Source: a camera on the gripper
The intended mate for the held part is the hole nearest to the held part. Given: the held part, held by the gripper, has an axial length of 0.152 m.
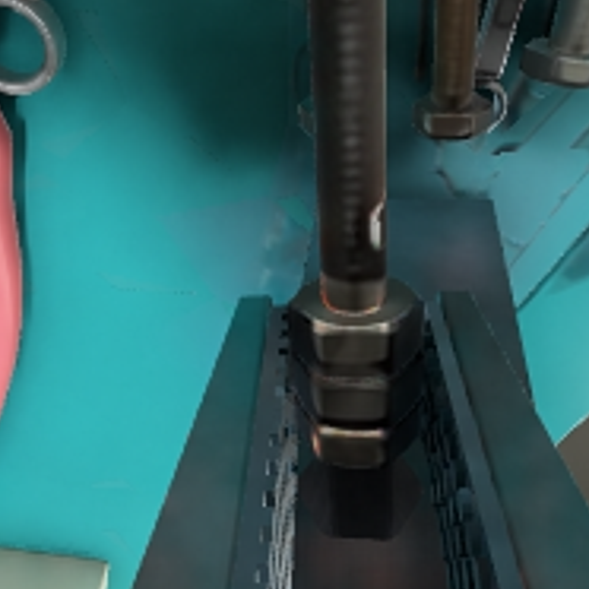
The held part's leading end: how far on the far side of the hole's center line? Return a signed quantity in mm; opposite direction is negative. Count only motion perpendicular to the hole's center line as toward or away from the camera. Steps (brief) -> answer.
Leading end at (358, 430), hole at (359, 486)
Gap along the axis ≈ 13.6 mm
Pushed straight in, it lands at (359, 485)
Its miss has a component of 0.2 px to the far side
Scale that way ≈ 5.36 px/mm
Offset = 0.2 / 5.36 = 0.0 mm
Answer: 0.0
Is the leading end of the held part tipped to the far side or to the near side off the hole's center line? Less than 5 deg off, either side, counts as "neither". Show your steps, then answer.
If it were straight, the held part would be seen about 39° from end-on
It's seen about 50° from end-on
Its rear end leans 50 - 39 = 11° to the far side, so its leading end points to the near side
Answer: Near side
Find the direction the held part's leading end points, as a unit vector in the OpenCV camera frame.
[0.07, 0.91, 0.40]
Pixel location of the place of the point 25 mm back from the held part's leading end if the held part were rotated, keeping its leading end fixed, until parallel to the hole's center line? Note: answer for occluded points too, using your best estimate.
(355, 304)
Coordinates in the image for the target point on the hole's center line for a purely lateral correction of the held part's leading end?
(357, 431)
